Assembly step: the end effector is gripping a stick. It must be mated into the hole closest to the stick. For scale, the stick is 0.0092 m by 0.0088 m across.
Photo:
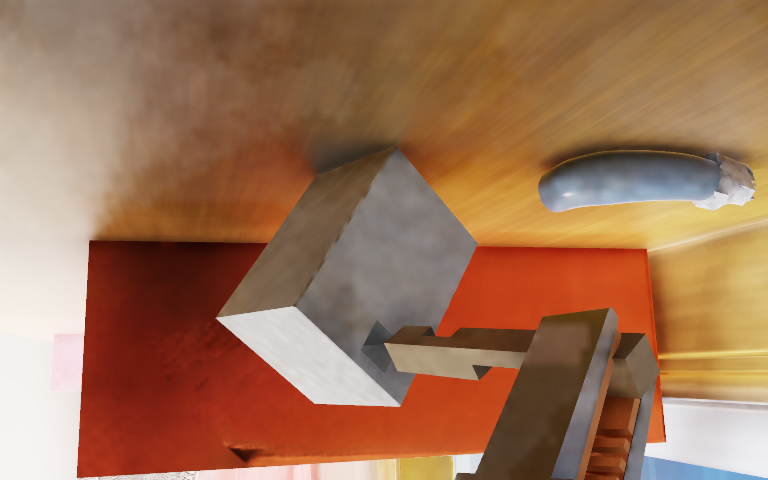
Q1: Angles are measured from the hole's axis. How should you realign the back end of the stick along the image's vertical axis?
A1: Tilt it up
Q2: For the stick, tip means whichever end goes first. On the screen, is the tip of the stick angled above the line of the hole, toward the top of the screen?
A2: Yes
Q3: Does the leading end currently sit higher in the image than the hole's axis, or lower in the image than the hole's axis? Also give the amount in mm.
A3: 0.8 mm lower
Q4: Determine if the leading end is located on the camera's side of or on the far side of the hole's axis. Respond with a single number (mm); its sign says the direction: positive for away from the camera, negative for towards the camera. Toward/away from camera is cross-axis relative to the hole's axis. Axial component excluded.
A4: -0.2
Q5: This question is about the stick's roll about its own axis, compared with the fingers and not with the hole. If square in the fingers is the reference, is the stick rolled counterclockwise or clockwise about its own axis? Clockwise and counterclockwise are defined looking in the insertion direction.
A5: clockwise
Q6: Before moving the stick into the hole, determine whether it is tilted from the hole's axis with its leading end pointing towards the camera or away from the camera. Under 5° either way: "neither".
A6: neither
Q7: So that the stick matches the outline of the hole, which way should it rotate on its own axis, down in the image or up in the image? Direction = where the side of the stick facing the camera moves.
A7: down
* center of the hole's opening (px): [380, 346]
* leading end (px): [401, 348]
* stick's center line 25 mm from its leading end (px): [465, 352]
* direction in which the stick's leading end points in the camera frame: [-0.62, 0.08, 0.78]
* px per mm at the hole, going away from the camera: 2.6
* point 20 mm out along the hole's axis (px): [430, 343]
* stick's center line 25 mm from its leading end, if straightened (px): [469, 344]
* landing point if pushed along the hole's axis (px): [380, 349]
